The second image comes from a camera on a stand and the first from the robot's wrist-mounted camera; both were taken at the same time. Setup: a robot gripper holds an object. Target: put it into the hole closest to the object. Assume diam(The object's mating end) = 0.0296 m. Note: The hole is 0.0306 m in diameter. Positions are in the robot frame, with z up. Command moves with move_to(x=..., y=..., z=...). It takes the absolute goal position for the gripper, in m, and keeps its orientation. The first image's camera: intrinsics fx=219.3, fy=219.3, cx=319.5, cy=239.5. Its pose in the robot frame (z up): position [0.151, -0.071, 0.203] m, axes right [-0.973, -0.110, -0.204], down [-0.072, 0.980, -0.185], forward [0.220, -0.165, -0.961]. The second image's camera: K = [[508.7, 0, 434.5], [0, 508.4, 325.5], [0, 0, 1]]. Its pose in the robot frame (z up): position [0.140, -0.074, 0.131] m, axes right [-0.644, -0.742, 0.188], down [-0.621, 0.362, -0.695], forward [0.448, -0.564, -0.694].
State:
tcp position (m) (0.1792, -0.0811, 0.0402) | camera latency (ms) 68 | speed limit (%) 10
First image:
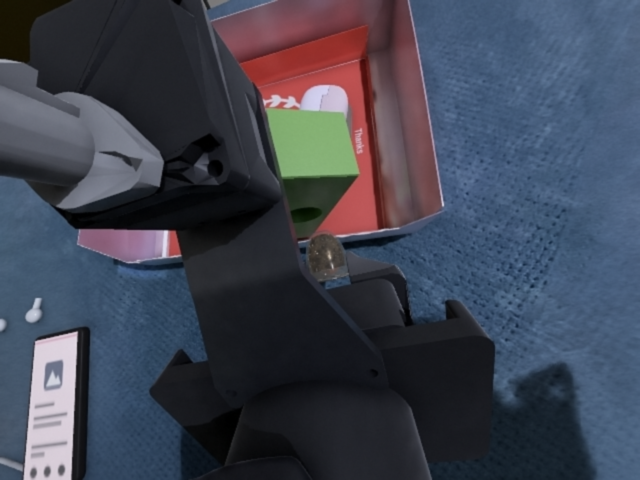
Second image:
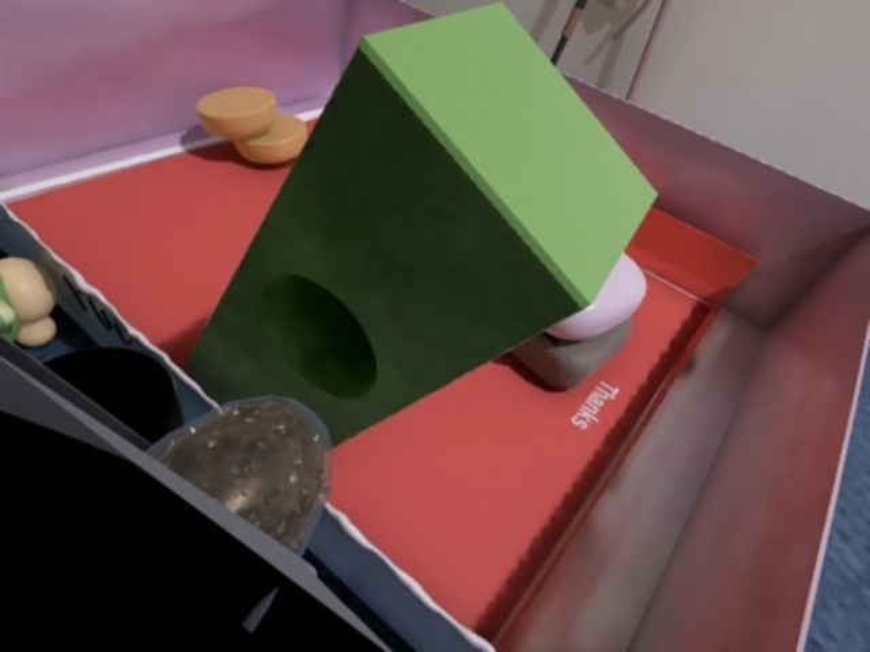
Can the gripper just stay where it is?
move_to(x=0.1792, y=-0.0811, z=0.0402)
